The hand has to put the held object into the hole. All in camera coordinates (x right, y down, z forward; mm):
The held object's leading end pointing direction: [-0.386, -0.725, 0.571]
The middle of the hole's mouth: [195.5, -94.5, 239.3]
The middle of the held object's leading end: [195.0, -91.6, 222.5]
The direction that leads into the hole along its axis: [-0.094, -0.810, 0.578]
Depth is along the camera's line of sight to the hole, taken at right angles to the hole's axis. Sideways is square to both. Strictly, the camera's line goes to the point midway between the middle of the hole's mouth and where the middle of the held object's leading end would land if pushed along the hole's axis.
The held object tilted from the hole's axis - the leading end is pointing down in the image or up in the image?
Down
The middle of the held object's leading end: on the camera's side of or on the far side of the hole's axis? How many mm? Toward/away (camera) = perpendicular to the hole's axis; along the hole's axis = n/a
Camera's side, 8 mm
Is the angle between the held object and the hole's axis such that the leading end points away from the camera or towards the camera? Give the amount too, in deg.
Towards, 14 deg
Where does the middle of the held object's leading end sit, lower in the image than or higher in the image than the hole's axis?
Higher
